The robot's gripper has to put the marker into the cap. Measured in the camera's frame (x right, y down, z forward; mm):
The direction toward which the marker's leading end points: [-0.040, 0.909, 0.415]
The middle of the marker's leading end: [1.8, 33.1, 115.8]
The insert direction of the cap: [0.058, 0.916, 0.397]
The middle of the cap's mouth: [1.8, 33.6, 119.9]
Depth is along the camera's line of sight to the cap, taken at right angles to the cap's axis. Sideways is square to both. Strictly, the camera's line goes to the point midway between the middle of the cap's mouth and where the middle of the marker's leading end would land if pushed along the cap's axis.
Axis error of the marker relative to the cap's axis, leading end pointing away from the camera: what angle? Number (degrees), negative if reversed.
1
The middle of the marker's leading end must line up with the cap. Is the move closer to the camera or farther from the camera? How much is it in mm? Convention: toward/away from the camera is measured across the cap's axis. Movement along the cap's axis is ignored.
Farther, 3.5 mm
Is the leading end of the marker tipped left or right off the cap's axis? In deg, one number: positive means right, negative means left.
-6
